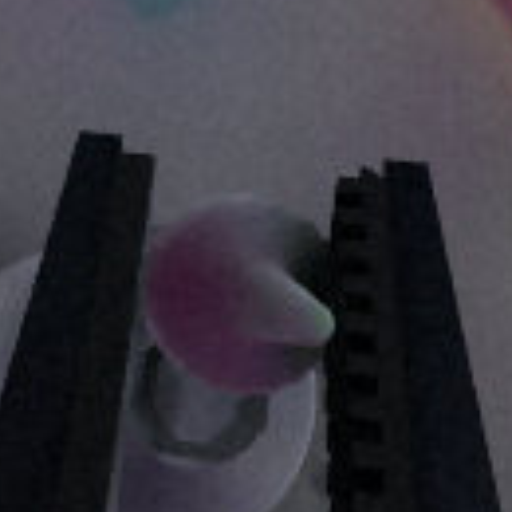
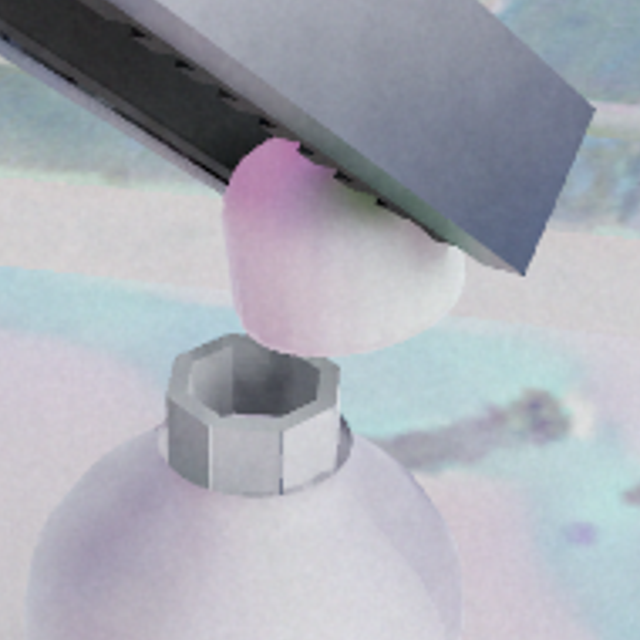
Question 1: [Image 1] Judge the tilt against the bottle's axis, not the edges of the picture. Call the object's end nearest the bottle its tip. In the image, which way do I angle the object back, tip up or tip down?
Tip down
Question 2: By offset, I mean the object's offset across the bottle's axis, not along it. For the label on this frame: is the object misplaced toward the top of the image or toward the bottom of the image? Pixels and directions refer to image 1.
Top
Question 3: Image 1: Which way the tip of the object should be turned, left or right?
It should be turned to the left.
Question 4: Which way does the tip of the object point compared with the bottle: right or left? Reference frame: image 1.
Right
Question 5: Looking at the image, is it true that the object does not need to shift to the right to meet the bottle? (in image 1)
Yes
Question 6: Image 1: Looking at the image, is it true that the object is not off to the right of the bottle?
No
